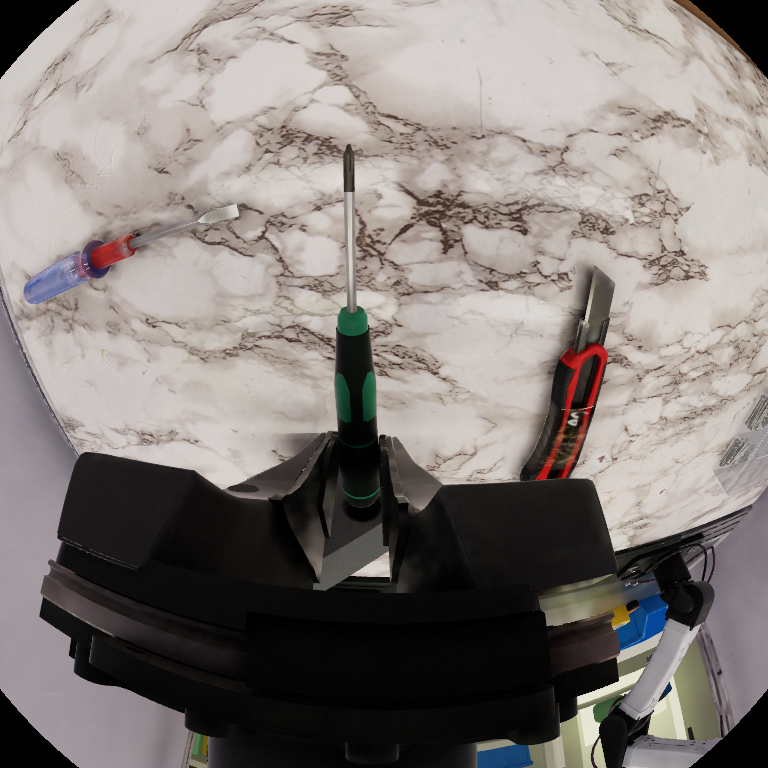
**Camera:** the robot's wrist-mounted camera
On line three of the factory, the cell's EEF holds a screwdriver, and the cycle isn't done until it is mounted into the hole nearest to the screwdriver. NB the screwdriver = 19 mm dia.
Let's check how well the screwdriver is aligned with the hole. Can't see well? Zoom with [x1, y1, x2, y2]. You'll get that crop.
[270, 410, 430, 570]
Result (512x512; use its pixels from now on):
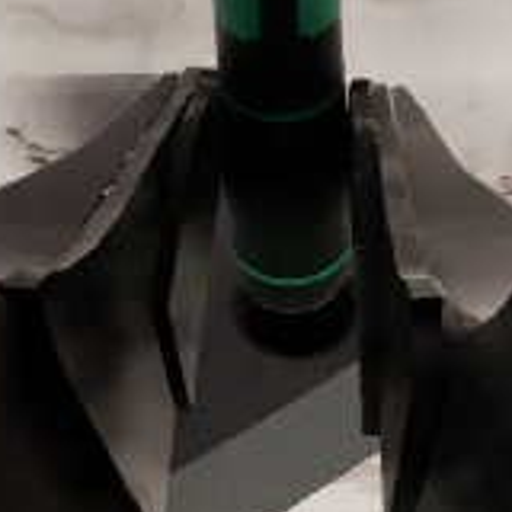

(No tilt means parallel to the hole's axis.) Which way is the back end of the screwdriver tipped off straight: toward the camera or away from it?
The back end is tipped toward the camera.

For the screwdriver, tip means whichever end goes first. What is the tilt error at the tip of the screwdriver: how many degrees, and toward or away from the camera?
5° away from the camera

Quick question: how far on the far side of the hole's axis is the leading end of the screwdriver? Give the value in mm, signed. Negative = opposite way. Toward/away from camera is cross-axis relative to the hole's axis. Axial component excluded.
-1.7
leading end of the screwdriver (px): (292, 271)
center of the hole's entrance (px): (297, 305)
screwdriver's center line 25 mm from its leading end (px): (287, 180)
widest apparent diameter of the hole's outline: 120 px
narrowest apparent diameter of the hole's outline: 96 px
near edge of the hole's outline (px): (300, 355)
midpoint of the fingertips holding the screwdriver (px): (282, 78)
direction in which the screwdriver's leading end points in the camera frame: [-0.02, 0.77, 0.64]
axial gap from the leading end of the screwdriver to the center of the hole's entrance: 12.1 mm
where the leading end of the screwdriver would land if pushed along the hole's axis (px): (295, 313)
